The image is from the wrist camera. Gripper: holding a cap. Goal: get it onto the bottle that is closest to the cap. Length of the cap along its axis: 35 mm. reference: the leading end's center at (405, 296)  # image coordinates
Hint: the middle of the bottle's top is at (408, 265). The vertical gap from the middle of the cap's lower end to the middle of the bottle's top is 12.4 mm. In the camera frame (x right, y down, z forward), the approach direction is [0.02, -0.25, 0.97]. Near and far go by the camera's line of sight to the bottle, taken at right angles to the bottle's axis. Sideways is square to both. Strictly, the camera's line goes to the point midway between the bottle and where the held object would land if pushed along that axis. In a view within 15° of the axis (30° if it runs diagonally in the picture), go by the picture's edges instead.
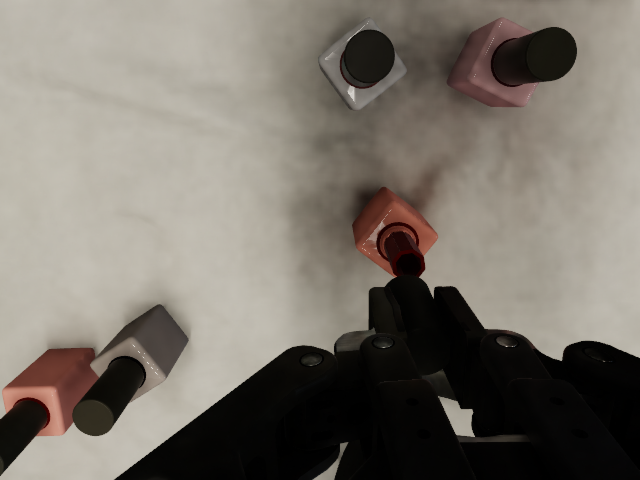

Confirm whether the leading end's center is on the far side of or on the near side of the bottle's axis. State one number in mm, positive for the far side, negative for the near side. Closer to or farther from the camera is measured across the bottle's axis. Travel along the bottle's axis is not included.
5.6
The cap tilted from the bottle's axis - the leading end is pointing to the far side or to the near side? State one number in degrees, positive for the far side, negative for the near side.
-7
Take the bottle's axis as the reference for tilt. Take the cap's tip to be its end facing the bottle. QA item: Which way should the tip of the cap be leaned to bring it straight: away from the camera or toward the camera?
The tip should be leaned 7° away from the camera.
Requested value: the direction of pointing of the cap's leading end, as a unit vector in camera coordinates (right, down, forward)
[0.00, -0.37, 0.93]
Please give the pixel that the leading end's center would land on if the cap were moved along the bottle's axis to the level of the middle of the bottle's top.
(400, 284)
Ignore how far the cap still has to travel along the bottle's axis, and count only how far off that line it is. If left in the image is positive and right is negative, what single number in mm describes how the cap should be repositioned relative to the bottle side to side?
-5.4 mm
